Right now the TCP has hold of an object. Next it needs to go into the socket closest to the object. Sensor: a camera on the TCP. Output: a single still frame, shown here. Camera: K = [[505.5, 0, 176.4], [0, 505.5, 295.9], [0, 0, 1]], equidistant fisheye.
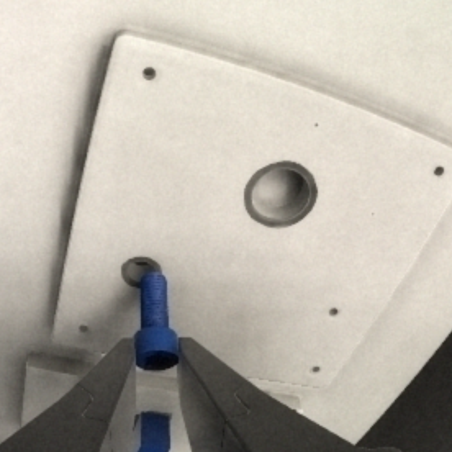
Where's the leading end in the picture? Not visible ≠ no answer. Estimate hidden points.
(153, 280)

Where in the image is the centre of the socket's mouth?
(141, 272)

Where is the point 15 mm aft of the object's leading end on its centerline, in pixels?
(155, 321)

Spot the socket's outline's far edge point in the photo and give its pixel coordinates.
(141, 283)

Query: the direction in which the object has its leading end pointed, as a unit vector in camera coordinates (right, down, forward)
[-0.06, -0.82, 0.57]

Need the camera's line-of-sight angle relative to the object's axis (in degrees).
53.4

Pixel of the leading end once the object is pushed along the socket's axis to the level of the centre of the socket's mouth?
(153, 273)

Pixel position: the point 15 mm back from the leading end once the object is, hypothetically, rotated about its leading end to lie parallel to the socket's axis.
(153, 312)

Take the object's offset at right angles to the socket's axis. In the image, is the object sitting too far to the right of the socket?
Yes

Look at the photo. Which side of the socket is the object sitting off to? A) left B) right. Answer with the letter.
B

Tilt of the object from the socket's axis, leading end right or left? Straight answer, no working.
left

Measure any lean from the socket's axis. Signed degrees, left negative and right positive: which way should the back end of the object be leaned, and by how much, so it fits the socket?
-2.0°

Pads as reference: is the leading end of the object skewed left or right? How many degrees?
0.2° left

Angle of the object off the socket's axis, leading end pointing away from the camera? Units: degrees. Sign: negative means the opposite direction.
-15.0
